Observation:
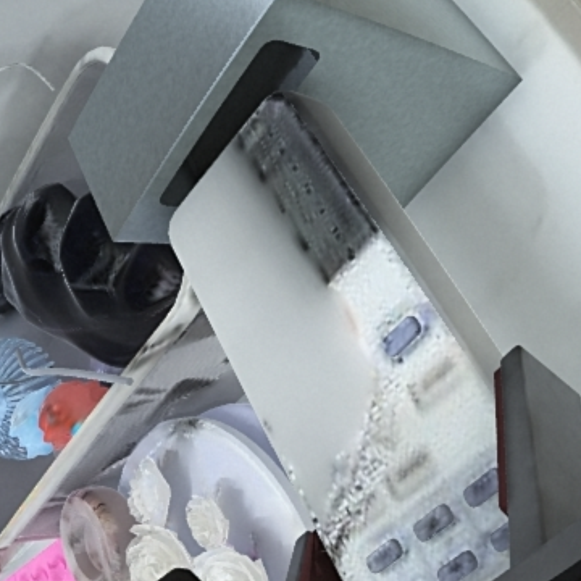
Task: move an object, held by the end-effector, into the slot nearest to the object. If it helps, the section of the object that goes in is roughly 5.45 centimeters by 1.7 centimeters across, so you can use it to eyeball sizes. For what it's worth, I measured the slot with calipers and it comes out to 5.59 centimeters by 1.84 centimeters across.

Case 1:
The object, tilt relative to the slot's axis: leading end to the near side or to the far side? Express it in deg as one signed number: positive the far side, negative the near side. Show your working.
If it were straight, the object would be seen about 53° from end-on
It's seen about 53° from end-on
Its back end leans 53 - 53 = 0°
Answer: 0
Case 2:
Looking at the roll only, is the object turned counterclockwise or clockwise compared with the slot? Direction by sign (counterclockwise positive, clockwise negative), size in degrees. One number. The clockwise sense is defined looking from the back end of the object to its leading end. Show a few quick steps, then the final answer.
Across its leading end, its midline runs from (186, 222) to (293, 92)
Matched to the slot, that would run from (193, 223) to (286, 90)
So it's rolled about 5° clockwise
Answer: -5
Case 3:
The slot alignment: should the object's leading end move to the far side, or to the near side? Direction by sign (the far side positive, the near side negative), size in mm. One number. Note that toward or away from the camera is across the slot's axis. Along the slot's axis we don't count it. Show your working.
Leading end at (236, 159), slot at (235, 130)
Gap along the axis ≈ 1.6 mm
Pushed straight in, it lands at (234, 155)
Its miss has a component of 21.1 px to the far side
Scale that way ≈ 2.37 px/mm
Offset = 21.1 / 2.37 = 8.9 mm
Answer: -8.9
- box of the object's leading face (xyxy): [164, 84, 314, 225]
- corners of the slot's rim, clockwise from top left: (268, 36), (324, 52), (210, 208), (155, 205)
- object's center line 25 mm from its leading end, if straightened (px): (278, 230)
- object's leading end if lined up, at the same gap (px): (238, 134)
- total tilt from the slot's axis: 0°
